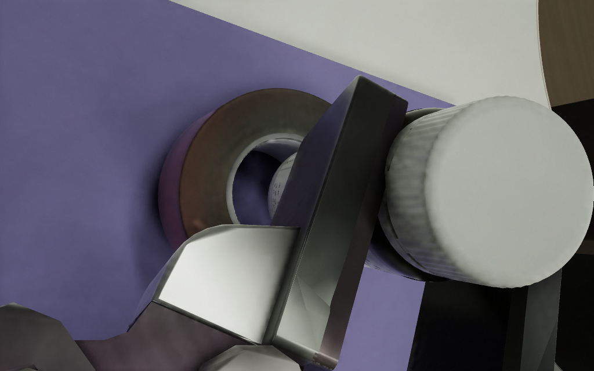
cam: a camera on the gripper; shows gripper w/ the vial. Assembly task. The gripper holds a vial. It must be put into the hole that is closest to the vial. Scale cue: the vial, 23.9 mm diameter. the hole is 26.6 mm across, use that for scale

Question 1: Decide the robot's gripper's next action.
Tilt the vial's back end 10 degrees to the far side, pivoting on its leading end. Shift the vial 1.8 mm toward the top of the picture and 4.4 mm to the near side. Then push it straight in.
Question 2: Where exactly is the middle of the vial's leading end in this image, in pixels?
(316, 199)
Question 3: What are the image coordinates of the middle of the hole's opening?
(286, 194)
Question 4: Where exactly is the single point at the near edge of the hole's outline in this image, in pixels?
(232, 198)
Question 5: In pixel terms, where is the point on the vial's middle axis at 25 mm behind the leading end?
(352, 198)
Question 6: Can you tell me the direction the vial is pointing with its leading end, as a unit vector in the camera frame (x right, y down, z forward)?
[-0.24, 0.03, 0.97]
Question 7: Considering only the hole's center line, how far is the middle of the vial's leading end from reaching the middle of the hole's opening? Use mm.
7.2 mm
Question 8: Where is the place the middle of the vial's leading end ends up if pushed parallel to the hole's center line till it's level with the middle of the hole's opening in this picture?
(303, 200)
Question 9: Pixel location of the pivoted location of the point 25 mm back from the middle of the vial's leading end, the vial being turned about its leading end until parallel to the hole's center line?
(373, 195)
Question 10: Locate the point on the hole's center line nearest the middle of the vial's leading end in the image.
(298, 193)
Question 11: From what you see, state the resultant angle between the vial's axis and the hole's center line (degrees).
10 degrees
